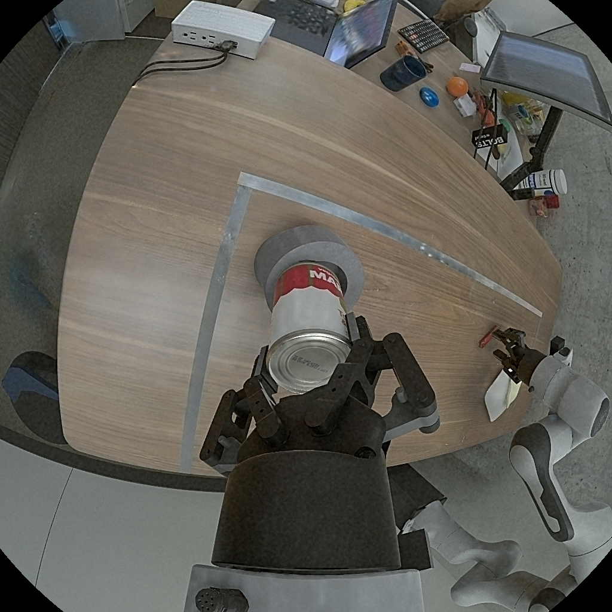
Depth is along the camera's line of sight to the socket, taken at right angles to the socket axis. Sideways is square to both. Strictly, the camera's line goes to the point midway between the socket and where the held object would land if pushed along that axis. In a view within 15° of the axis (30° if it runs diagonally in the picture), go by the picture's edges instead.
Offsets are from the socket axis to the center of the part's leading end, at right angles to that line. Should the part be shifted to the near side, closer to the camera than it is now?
No
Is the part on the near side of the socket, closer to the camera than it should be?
Yes
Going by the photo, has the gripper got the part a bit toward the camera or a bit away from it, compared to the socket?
A bit toward the camera, 9 mm.
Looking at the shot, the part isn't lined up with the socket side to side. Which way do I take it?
Right
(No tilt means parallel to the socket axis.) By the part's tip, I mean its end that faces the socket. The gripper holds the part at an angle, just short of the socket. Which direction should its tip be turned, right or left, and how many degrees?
Left, 11 degrees
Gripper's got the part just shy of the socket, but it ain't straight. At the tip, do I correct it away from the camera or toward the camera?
Toward
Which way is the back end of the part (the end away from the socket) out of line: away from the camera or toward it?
Toward it
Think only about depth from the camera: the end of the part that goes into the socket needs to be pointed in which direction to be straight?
Toward the camera
